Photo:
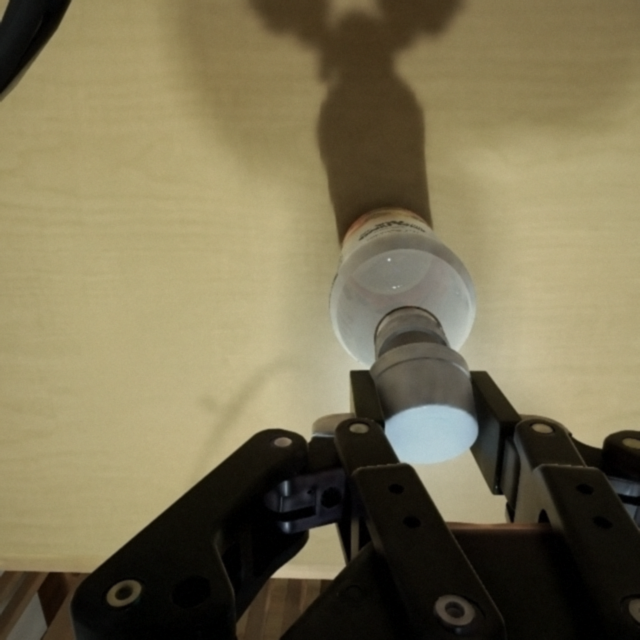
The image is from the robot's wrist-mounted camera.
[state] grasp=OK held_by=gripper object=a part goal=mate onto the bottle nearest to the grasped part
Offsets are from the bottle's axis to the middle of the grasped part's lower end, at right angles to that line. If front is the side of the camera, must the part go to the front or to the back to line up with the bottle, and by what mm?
To the front, 0.9 mm.

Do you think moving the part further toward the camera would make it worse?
No

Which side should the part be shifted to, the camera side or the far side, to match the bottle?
The camera side, 0.9 mm.

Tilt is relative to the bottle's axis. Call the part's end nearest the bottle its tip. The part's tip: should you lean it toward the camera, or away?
away
